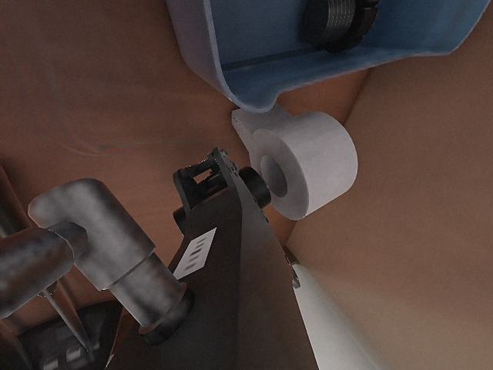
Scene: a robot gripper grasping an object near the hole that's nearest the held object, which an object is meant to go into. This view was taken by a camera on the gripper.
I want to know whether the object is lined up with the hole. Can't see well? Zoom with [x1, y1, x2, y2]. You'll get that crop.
[220, 110, 320, 210]
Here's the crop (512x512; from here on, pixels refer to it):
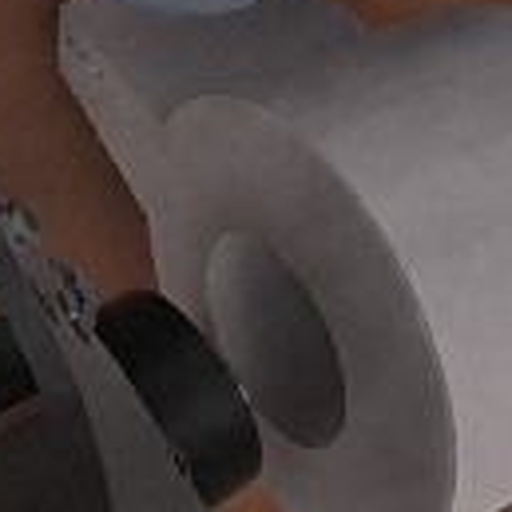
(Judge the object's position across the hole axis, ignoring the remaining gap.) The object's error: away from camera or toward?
Away from the camera.
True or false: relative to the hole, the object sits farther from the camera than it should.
True
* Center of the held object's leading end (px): x=187, y=385
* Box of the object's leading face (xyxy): [119, 283, 265, 483]
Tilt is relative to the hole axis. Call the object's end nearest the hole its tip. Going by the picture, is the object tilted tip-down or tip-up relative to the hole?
tip-up
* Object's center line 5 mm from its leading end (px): x=166, y=400
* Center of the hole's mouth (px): x=270, y=344
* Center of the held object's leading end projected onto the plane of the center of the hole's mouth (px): x=265, y=348
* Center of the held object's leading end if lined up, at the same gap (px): x=191, y=382
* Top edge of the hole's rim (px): x=219, y=239
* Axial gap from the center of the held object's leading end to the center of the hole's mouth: 18 mm
